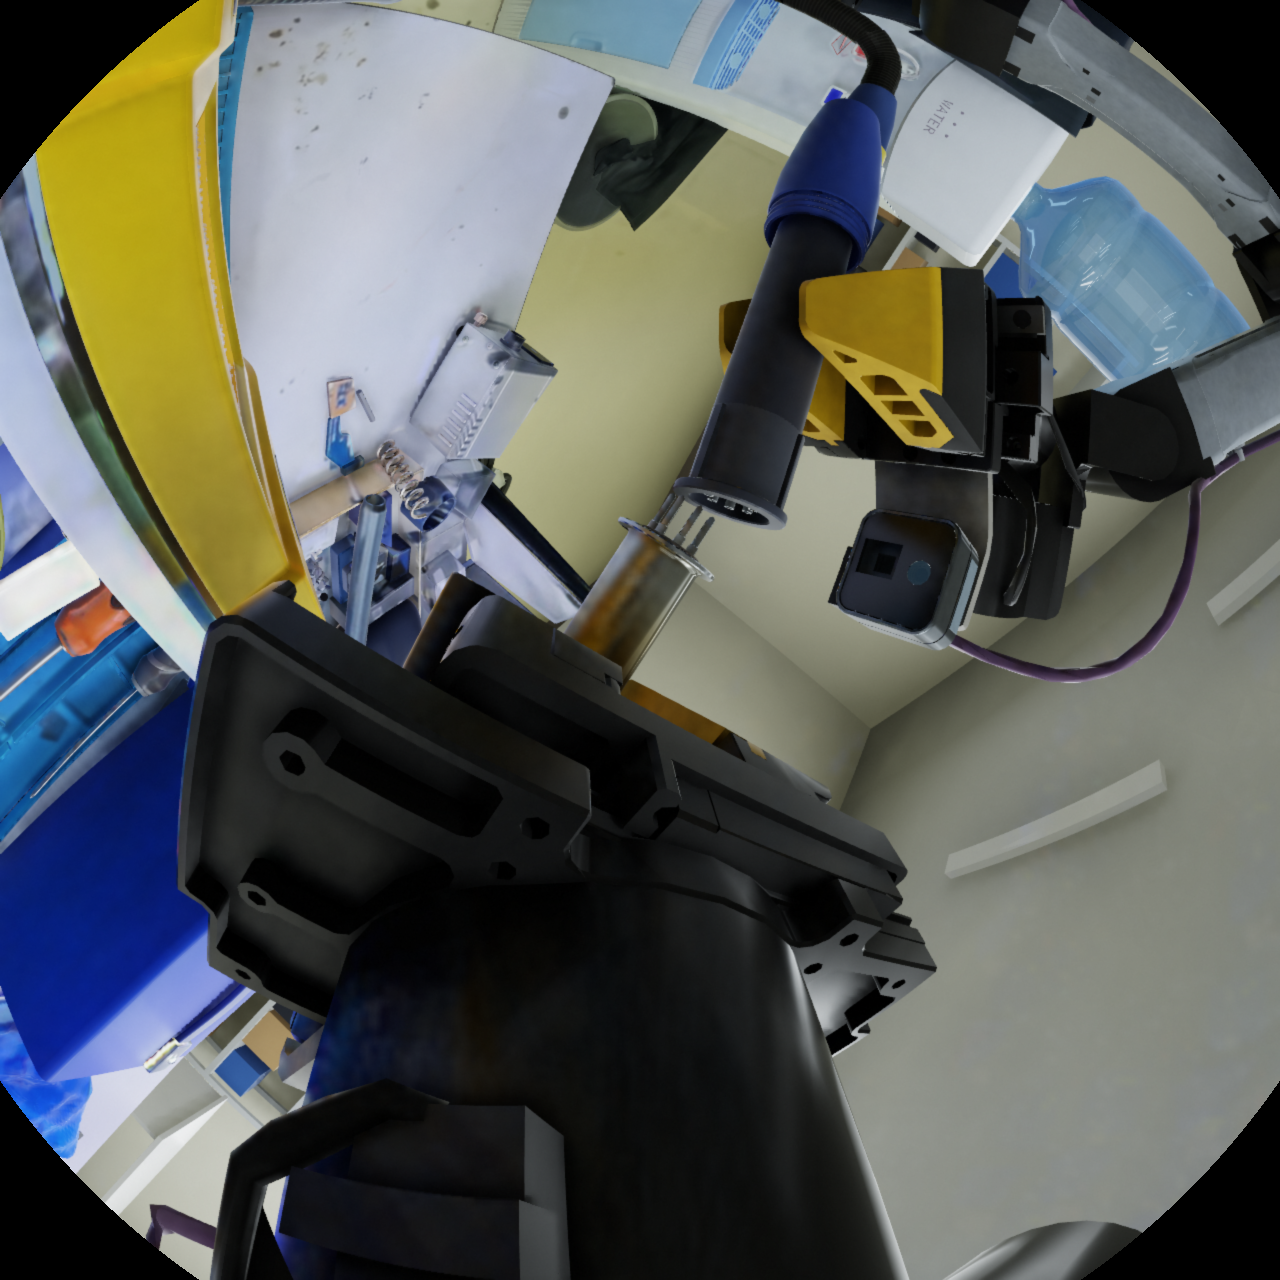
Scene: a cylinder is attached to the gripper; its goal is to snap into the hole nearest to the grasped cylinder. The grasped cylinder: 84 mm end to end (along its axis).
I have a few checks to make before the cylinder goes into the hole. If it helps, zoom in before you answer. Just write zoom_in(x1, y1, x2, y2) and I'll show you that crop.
zoom_in(590, 400, 850, 660)
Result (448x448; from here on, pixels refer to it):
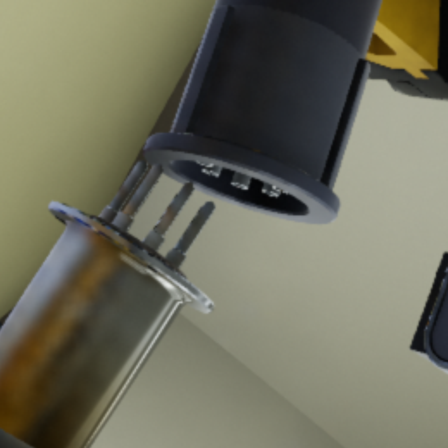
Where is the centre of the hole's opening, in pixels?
(238, 187)
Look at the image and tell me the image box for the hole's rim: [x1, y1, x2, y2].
[170, 160, 307, 214]
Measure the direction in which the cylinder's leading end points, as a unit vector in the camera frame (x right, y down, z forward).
[0.55, -0.83, -0.08]
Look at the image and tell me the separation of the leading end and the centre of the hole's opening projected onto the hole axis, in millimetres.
2.0 mm
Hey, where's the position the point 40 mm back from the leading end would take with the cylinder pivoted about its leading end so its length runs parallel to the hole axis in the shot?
(91, 436)
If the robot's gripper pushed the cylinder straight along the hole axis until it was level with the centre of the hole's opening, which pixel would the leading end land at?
(183, 171)
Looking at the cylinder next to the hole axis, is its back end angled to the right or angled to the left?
left
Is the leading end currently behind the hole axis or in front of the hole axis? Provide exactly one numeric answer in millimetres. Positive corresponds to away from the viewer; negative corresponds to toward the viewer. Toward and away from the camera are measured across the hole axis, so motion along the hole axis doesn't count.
2.3
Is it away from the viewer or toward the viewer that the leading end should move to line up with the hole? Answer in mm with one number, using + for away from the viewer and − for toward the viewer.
-2.3
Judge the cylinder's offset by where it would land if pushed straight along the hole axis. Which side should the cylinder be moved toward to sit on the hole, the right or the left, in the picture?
right
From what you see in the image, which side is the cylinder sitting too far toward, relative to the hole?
The left
